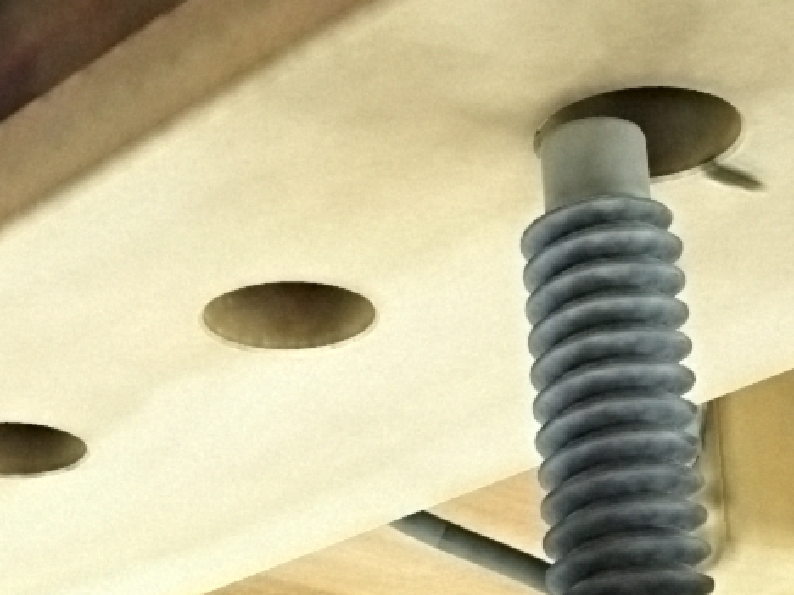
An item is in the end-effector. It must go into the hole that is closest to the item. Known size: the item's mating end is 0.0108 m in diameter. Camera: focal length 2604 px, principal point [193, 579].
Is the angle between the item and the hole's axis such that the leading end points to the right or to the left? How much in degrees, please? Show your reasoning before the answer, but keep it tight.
Leading end at [591, 137]
30 mm back along its center line: [626, 545]
If it were straight, that would be at [614, 543]
The difference has a component of 11.5 px to the right
At about 15.26 px/mm, that's 11.5 / 15.26 = 0.8 mm
Its rear end leans asin(0.8 / 30) = 2° that way, so its leading end points to the left
So: 2° left
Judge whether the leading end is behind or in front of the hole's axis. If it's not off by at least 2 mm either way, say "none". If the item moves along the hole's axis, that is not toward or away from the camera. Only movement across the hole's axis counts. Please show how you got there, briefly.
Leading end at [591, 137], hole at [639, 137]
Gap along the axis ≈ 1.9 mm
Pushed straight in, it lands at [590, 112]
Its miss has a component of 28.9 px toward the viewer
Scale that way ≈ 6.62 px/mm
Offset = 28.9 / 6.62 = 4.4 mm
So: In front
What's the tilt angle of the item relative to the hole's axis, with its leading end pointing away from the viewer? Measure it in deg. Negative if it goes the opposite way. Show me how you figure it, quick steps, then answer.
If it were straight, the item would be seen about 63° from end-on
It's seen about 64° from end-on
Its rear end leans 64 - 63 = 1° away from the viewer, so its leading end points toward the viewer
So: -1
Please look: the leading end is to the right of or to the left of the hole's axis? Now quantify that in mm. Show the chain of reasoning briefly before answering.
Leading end at [591, 137], hole at [639, 137]
Gap along the axis ≈ 1.9 mm
Pushed straight in, it lands at [590, 112]
Its miss has a component of 47.4 px to the left
Scale that way ≈ 14.34 px/mm
Offset = 47.4 / 14.34 = 3.3 mm
So: 3.3 mm left
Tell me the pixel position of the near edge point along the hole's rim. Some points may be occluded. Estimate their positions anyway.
[637, 88]
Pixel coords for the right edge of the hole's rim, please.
[742, 128]
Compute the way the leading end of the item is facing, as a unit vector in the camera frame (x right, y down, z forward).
[-0.03, -0.95, 0.30]
